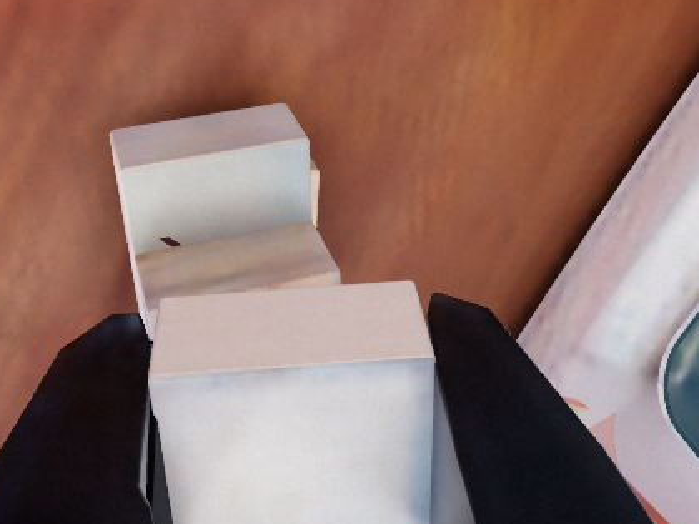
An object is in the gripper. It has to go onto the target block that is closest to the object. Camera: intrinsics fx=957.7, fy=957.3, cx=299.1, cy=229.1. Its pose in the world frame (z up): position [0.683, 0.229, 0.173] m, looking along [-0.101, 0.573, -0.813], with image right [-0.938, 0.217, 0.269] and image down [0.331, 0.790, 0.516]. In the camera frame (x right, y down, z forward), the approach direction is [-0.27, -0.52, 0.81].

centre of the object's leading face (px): (293, 383)
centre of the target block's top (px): (253, 361)
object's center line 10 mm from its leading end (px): (297, 437)
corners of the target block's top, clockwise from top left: (146, 310), (341, 269), (346, 406), (171, 448)
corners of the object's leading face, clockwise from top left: (158, 296), (414, 278), (413, 461), (185, 477)
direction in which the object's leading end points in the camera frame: [-0.05, -0.50, 0.87]
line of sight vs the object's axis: 39 deg
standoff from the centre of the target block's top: 27.1 mm
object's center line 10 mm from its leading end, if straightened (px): (315, 438)
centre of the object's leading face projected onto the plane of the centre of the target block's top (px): (245, 266)
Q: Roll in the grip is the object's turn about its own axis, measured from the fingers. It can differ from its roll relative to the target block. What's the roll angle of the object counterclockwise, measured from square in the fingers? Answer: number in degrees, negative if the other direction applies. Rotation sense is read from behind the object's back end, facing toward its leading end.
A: 0
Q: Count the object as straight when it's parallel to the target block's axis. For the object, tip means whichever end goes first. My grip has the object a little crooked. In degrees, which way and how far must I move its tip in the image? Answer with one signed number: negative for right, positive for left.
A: 12°
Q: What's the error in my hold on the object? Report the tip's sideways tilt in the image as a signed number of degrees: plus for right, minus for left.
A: 12°
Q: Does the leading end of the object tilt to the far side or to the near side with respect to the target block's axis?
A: far side
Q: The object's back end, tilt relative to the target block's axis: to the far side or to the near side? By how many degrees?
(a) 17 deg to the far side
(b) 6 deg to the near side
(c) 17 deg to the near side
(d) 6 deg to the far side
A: b
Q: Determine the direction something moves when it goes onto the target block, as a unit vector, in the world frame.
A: [0.00, 0.00, -1.00]
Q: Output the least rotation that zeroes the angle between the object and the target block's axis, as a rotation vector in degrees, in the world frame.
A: [-5, -12, 0]
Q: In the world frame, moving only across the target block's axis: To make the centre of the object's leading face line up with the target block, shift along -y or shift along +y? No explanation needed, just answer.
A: +y
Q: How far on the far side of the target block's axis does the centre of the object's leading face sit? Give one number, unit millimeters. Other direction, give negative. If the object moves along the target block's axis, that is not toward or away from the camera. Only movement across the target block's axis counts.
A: -18.2
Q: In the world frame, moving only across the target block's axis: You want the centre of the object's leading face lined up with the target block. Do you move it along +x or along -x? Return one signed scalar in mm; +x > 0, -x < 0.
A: 3.5
